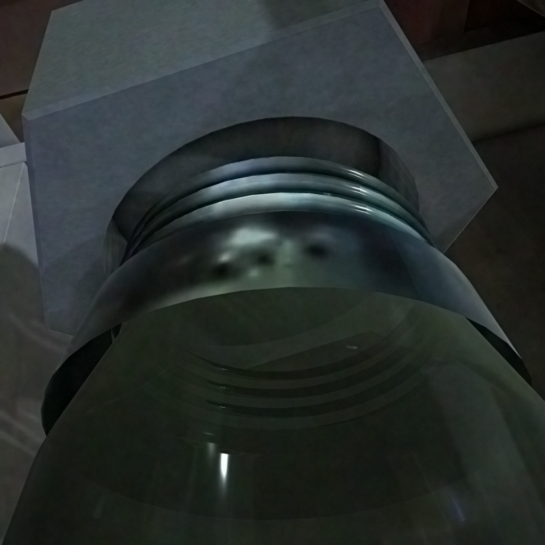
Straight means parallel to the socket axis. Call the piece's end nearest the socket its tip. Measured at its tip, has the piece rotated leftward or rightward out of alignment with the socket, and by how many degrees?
Rightward, 9.9°

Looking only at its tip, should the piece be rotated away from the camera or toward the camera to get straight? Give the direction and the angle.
Toward the camera, 8.0°

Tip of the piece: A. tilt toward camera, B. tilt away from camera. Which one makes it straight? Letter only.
A

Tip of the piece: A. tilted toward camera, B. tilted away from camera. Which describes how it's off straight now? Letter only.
B

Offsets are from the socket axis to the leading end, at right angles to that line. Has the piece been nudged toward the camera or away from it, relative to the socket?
Toward it

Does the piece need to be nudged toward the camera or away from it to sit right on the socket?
Away from it
